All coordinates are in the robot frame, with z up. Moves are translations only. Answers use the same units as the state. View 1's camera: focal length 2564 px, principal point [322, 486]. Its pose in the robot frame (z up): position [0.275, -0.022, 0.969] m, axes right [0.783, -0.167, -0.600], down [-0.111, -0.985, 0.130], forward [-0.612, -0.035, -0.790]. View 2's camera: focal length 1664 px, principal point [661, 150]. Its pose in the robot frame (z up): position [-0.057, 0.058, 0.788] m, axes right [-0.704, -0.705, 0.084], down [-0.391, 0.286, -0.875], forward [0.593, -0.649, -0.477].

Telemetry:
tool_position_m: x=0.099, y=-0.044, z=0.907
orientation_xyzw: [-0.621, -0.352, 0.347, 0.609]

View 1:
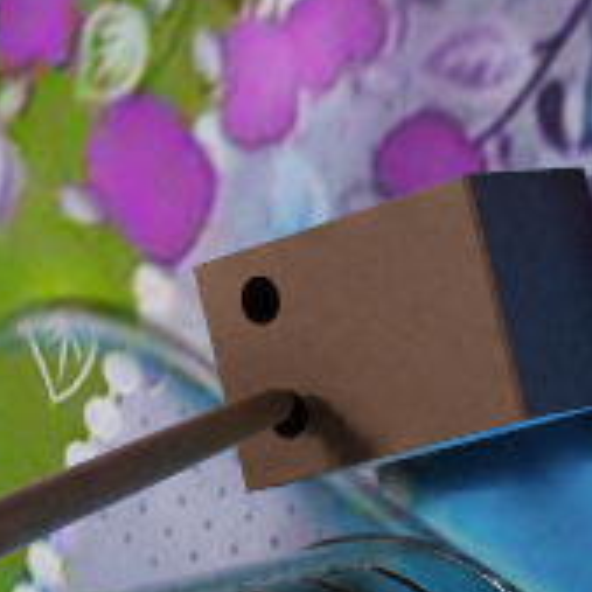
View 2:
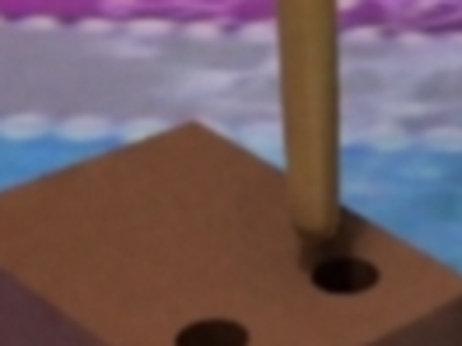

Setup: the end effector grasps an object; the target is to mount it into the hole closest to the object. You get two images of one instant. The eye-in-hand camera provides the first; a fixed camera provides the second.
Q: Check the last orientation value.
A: [-0.621, -0.352, 0.347, 0.609]
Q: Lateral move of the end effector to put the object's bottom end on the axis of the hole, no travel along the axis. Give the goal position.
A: x=0.097, y=-0.046, z=0.907
